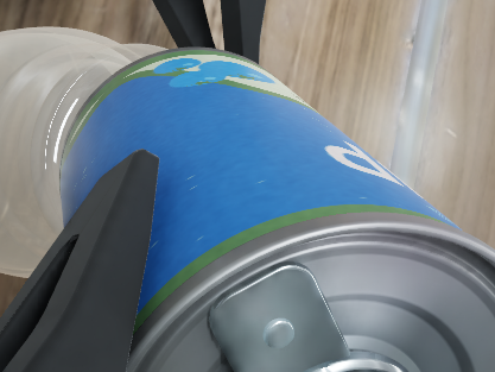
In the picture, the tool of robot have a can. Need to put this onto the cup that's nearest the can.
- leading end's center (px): [189, 172]
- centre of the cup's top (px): [146, 157]
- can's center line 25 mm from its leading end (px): [211, 213]
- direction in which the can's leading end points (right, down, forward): [-0.21, -0.26, 0.94]
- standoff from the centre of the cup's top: 16 mm
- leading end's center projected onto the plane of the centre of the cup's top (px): [160, 169]
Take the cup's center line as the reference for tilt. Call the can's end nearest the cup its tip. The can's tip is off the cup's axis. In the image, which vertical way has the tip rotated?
Up
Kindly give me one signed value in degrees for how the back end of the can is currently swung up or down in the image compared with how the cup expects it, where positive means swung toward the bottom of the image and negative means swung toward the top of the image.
+20°
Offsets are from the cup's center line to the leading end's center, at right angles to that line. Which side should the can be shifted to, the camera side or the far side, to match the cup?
The camera side, 4 mm.
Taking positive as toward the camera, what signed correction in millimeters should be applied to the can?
+4 mm
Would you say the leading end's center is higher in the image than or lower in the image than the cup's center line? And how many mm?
3 mm lower
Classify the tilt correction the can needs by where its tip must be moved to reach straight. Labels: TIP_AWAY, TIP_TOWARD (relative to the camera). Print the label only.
TIP_TOWARD
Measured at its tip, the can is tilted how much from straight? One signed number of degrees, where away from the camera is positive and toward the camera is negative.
+15°
